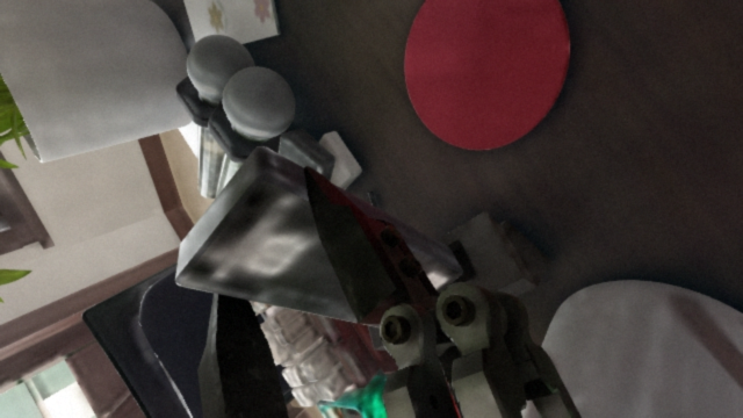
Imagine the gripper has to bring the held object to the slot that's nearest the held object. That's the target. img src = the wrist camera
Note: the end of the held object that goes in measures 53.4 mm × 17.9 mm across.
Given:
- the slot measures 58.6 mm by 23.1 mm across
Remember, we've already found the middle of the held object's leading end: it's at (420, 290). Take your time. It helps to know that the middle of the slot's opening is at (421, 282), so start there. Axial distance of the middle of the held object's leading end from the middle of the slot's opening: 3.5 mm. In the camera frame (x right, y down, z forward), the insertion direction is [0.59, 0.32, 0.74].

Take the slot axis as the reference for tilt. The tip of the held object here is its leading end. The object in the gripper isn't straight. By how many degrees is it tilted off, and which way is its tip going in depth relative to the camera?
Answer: 8°, tip toward the camera

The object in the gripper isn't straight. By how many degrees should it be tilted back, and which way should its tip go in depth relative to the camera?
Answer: 8°, tip away from the camera

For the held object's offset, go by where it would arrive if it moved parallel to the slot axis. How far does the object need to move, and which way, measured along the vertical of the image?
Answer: 4 mm toward the top
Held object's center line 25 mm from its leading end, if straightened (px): (395, 282)
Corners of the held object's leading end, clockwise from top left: (381, 302), (450, 247), (466, 274), (391, 330)

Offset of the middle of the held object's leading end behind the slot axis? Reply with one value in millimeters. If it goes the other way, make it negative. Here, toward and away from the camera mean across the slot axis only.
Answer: -2

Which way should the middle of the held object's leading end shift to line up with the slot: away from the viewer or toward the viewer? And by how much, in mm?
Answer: Away, 2 mm
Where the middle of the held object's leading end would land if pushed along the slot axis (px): (423, 290)

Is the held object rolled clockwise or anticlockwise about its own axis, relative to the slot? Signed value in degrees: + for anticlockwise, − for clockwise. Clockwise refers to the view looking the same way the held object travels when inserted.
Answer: 7

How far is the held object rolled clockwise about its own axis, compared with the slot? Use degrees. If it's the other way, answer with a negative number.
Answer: -7
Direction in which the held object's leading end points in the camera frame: [0.68, 0.36, 0.64]

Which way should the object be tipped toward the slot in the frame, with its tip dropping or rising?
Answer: rising

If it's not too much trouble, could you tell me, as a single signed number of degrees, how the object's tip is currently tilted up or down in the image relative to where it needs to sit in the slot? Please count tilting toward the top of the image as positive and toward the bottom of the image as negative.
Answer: -2°
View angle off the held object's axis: 38 degrees
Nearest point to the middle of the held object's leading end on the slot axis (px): (418, 281)
